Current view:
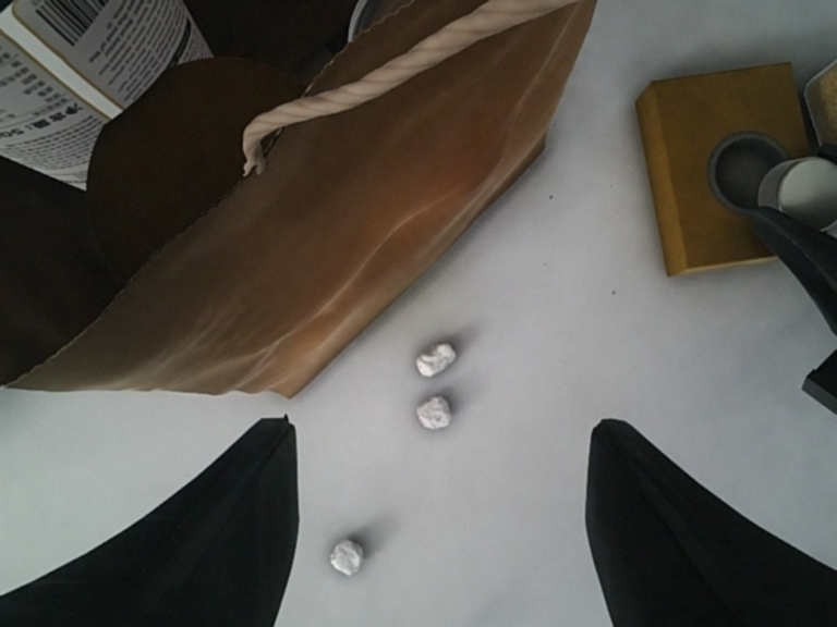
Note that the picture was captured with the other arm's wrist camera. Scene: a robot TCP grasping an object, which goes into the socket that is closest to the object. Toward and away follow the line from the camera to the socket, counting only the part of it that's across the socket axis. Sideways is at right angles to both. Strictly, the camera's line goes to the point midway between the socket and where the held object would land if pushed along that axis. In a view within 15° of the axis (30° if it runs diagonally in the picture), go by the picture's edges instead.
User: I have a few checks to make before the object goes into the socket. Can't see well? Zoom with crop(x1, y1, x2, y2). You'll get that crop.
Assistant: crop(647, 110, 837, 300)
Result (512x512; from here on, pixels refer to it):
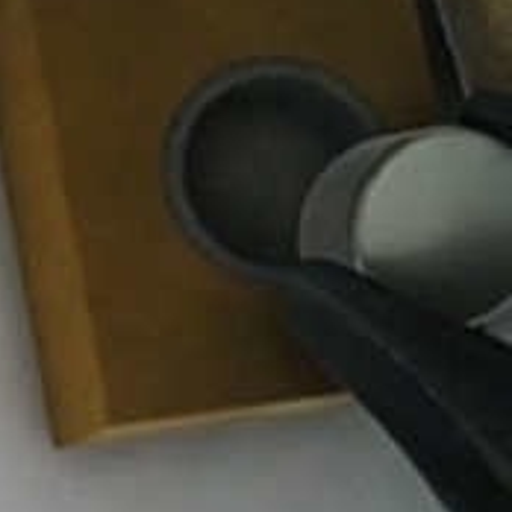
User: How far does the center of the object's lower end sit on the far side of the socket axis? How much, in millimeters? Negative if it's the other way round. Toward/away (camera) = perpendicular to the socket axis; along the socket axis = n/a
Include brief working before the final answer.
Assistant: Leading end at [392, 237], socket at [280, 171]
Gap along the axis ≈ 6.9 mm
Pushed straight in, it lands at [373, 246]
Its miss has a component of 39.4 px to the far side
Scale that way ≈ 4.83 px/mm
Offset = 39.4 / 4.83 = 8.2 mm
Answer: 8.2
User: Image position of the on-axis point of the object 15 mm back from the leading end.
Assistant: [444, 230]
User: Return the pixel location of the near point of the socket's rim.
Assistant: [195, 217]
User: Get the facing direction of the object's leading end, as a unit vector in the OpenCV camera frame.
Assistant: [-0.11, -0.08, 0.99]
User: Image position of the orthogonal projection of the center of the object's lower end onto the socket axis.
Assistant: [297, 160]
